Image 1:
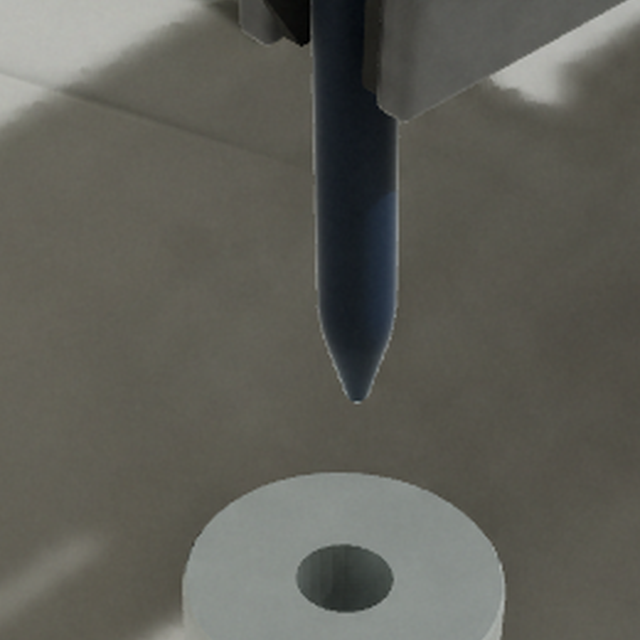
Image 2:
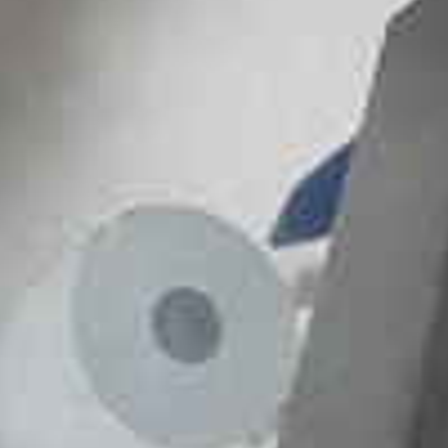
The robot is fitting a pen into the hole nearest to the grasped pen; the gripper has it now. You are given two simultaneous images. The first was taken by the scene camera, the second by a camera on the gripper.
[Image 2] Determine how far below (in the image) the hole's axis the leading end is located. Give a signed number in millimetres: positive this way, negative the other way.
-2.5
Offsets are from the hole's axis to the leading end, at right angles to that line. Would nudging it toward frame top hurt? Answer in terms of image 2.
Yes
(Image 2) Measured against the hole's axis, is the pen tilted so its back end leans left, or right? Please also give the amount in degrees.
0°
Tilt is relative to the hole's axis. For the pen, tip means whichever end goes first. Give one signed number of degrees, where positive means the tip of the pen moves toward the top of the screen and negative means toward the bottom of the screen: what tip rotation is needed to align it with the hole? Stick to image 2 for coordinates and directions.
4
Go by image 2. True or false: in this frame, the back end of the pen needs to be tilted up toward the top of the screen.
False
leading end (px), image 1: (357, 404)
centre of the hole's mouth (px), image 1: (344, 578)
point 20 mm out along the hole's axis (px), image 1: (350, 446)
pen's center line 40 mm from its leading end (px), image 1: (356, 92)
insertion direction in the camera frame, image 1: [-0.04, 0.68, 0.73]
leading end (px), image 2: (269, 245)
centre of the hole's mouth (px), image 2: (187, 325)
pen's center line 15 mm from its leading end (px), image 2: (326, 200)
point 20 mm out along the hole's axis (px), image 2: (251, 285)
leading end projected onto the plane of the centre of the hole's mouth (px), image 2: (176, 306)
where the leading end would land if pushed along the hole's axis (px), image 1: (348, 597)
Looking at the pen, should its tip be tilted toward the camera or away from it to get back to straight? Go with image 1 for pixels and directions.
toward
